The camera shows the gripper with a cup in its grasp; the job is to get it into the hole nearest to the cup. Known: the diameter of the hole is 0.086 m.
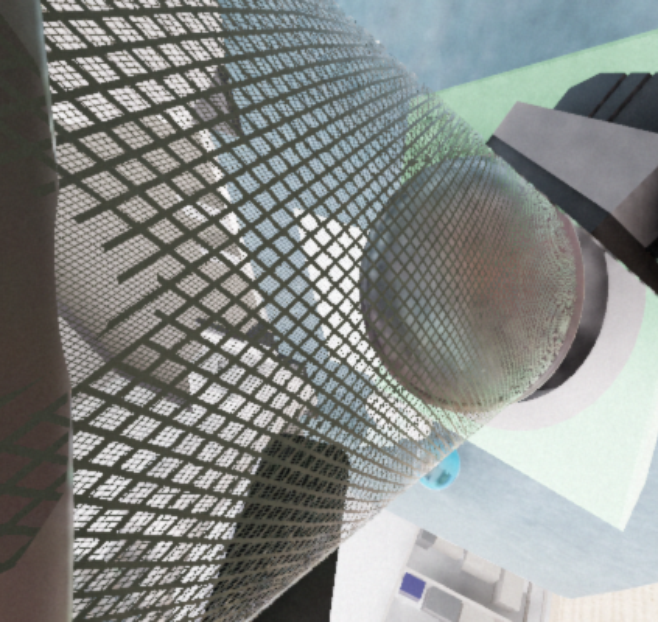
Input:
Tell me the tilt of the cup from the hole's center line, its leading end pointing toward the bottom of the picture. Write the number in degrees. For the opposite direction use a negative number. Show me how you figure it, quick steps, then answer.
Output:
Leading end at [453, 287]
50 mm back along its center line: [332, 284]
If it were straight, that would be at [310, 280]
The difference has a component of 3.0 px toward the bottom of the picture
At about 4.63 px/mm, that's 3.0 / 4.63 = 0.6 mm
Its tail end leans asin(0.6 / 50) = 1° that way, so its leading end points toward the top of the picture
=> -1
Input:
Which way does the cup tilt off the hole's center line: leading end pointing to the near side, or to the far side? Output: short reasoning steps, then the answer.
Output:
If it were straight, the cup would be seen about 40° from end-on
It's seen about 30° from end-on
Its tail end leans 40 - 30 = 10° to the near side, so its leading end points to the far side
=> far side
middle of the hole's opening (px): [489, 291]
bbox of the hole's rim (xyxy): [412, 175, 607, 402]
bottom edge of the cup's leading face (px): [448, 408]
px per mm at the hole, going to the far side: 2.2
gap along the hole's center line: 20.9 mm
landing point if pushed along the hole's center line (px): [487, 289]
